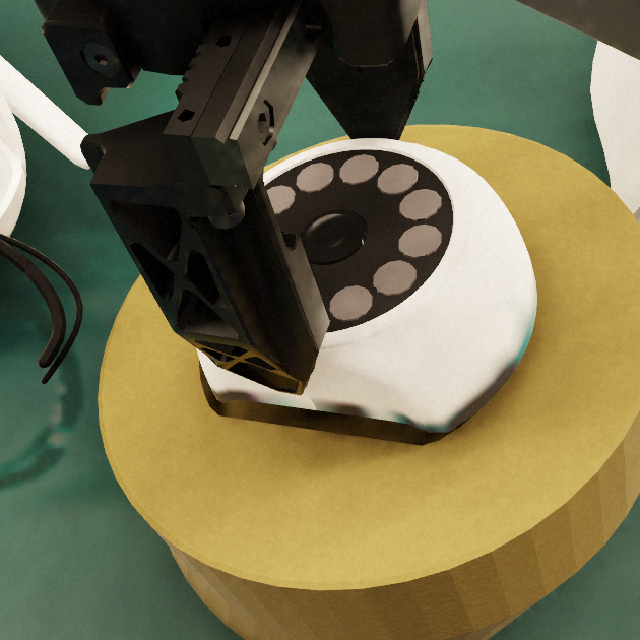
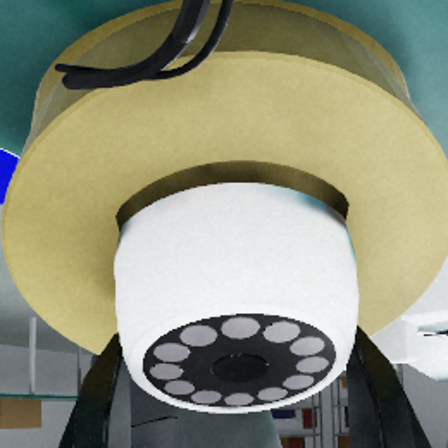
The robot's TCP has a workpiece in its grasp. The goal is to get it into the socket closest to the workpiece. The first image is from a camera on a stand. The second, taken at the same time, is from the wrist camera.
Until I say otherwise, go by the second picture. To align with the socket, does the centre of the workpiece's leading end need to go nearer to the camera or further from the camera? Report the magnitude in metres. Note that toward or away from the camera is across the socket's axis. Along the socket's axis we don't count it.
Nearer, 0.0030 m
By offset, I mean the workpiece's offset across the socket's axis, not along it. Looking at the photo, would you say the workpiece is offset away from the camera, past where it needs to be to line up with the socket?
Yes
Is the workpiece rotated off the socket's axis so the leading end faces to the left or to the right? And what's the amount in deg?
Right, 1°
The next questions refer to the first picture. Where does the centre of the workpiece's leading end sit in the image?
(363, 316)
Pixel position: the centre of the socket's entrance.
(355, 322)
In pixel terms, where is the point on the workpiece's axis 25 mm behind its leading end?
(336, 248)
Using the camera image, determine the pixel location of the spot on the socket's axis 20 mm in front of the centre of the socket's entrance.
(334, 269)
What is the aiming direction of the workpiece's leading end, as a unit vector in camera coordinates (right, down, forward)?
[0.32, 0.52, 0.79]
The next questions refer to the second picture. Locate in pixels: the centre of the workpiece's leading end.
(234, 285)
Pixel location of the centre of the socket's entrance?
(234, 270)
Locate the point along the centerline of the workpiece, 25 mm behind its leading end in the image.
(238, 356)
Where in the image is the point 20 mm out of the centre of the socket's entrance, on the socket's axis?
(239, 325)
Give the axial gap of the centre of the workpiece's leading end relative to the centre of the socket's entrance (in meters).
0.0033 m
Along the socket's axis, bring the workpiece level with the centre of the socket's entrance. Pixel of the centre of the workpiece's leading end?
(233, 276)
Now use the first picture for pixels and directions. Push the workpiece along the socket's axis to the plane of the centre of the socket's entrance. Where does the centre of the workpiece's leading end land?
(366, 324)
